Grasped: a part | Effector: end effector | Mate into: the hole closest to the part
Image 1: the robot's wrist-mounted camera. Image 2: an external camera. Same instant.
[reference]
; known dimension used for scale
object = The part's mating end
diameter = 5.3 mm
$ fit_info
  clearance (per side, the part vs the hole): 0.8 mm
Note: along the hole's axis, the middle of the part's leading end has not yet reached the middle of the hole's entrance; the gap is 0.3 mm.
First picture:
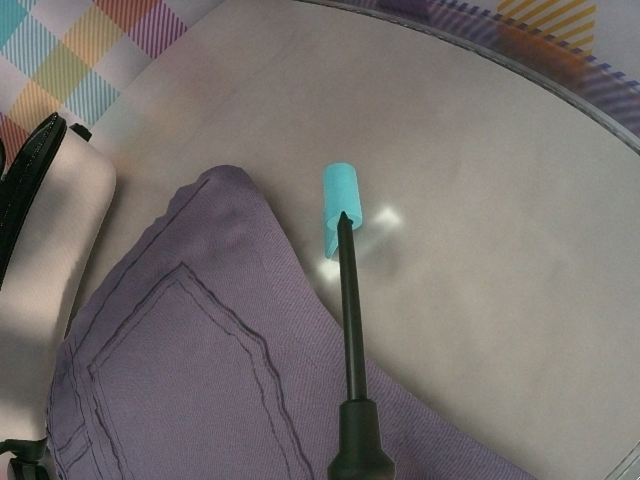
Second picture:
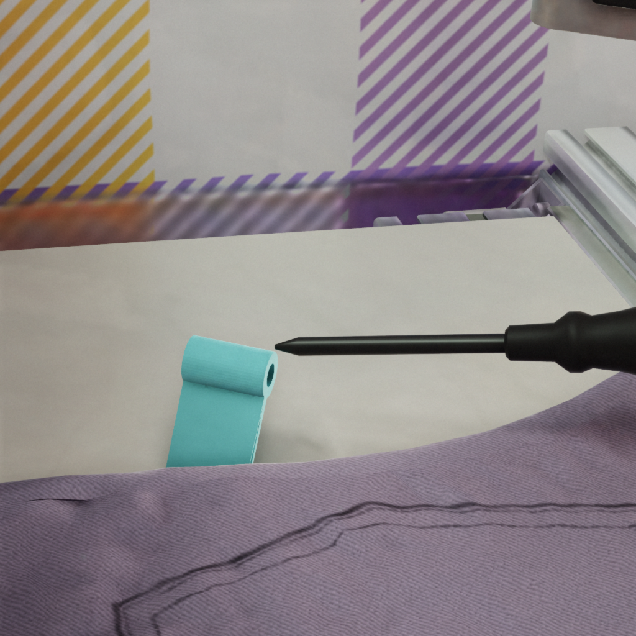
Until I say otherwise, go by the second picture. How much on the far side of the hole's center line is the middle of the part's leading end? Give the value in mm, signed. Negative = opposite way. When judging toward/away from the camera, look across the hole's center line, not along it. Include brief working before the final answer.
The second picture: leading end at [275, 346], hole at [270, 375]
The first picture: leading end at [343, 212], hole at [344, 223]
Let g be the gap along the axis, d the offset away from the second picture's camera, and s the offset downward in the second picture
s ≈ -8.2 mm
In the second picture it looks -0.3 mm out along the axis: 0.97 g + 0.24 d = -0.3
In the first picture it looks -0.1 mm across the axis (right is positive): 0.96 d - 0.28 s = -0.1
Solving: g = 0.3 mm, d = -2.5 mm
Answer: -2.5

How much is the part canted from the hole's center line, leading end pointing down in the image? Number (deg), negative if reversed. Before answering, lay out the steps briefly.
Leading end at [275, 346]
50 mm back along its center line: [449, 344]
If it were straight, that would be at [447, 381]
The difference has a component of 37.1 px up in the image
At about 3.64 px/mm, that's 37.1 / 3.64 = 10.2 mm
Its tail end leans asin(10.2 / 50) = 12° that way, so its leading end points down in the image
Answer: +12

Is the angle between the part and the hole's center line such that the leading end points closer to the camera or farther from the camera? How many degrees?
farther, 4°

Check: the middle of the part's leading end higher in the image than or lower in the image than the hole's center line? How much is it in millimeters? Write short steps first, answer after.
Leading end at [275, 346], hole at [270, 375]
Gap along the axis ≈ 0.3 mm
Pushed straight in, it lands at [274, 346]
Its miss has a component of 28.8 px up in the image
Scale that way ≈ 3.52 px/mm
Offset = 28.8 / 3.52 = 8.2 mm
Answer: higher, 8.2 mm

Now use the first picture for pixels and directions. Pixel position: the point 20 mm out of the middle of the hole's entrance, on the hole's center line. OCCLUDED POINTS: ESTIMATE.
[349, 271]

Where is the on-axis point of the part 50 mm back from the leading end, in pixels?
[354, 346]

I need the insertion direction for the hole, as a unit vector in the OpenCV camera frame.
[-0.05, -0.89, 0.45]

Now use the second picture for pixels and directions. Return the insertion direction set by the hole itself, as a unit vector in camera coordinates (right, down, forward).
[-0.96, -0.19, 0.21]

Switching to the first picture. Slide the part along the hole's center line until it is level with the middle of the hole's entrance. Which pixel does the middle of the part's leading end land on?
[343, 211]
